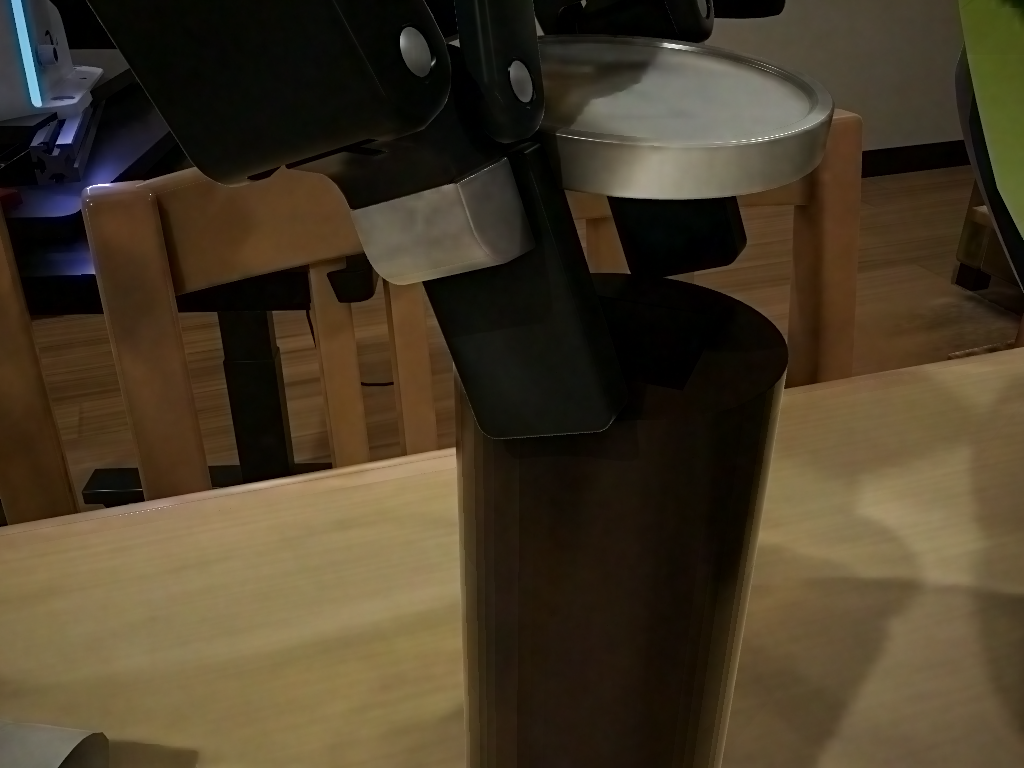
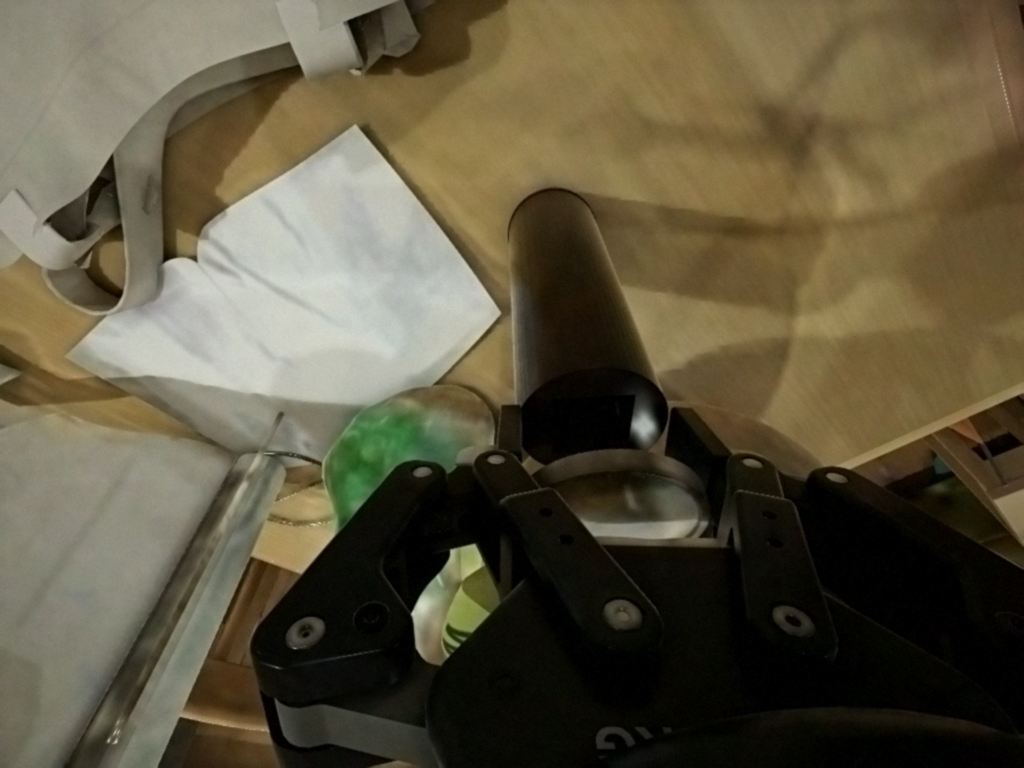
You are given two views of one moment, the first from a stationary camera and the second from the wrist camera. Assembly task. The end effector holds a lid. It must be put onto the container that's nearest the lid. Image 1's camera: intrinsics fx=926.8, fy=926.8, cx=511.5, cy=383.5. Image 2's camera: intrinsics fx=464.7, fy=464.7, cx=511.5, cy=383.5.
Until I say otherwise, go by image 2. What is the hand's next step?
Tilt the lid's back end 3 degrees right and 3 degrees toward the camera, pivoting on its leading end. Move the lid 1 mm away from the camera. Then slide it straight on.
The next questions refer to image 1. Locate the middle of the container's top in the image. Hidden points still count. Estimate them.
(618,334)
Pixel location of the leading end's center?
(625,127)
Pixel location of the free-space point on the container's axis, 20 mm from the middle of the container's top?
(625,217)
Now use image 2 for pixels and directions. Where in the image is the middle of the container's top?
(591,426)
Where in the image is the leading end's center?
(607,504)
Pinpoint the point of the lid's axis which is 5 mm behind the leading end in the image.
(609,519)
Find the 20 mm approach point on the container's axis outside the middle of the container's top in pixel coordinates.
(600,470)
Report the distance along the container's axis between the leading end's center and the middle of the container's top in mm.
34 mm
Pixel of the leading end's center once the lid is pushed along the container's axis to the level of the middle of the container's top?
(590,424)
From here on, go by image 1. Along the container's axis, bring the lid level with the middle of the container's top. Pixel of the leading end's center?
(613,334)
